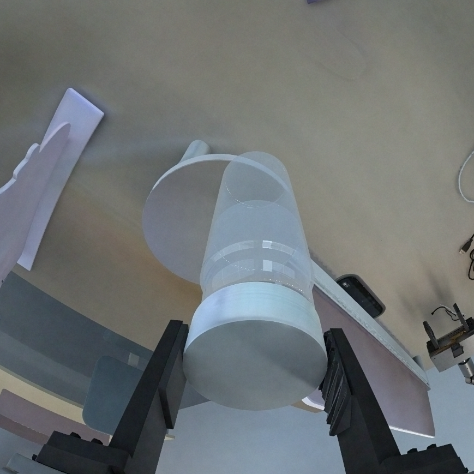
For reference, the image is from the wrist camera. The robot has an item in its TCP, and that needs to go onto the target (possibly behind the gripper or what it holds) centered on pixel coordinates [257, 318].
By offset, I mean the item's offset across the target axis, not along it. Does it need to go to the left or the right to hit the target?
right
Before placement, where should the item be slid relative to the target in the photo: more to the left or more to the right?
It should be slid more to the right.
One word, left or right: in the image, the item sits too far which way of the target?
left
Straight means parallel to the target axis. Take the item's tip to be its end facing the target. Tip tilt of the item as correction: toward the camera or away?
As correction, the tip should be tilted 14° toward the camera.
